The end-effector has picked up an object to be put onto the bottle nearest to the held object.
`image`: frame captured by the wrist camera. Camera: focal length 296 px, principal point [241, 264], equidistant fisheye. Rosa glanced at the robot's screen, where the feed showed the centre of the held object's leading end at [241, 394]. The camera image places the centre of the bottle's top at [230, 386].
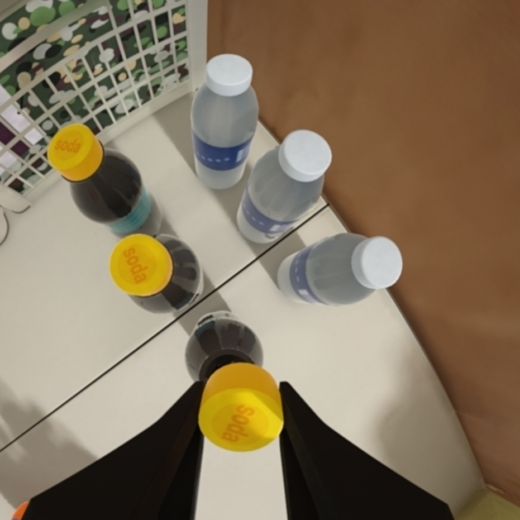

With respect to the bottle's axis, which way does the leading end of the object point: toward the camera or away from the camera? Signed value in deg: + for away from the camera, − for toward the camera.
-12
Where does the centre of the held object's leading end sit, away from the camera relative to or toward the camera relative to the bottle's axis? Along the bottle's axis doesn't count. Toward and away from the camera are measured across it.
Toward
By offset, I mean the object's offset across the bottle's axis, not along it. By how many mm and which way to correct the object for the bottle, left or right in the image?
3.5 mm left
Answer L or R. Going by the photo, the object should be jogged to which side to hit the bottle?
L
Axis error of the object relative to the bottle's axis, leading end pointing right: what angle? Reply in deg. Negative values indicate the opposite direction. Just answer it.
+9
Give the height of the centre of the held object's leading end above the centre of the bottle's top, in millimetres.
24.2 mm
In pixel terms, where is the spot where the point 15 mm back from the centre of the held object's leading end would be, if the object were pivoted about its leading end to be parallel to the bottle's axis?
[246, 409]
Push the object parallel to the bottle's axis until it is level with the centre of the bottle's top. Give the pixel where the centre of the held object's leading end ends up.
[236, 377]
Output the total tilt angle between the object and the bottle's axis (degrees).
15°
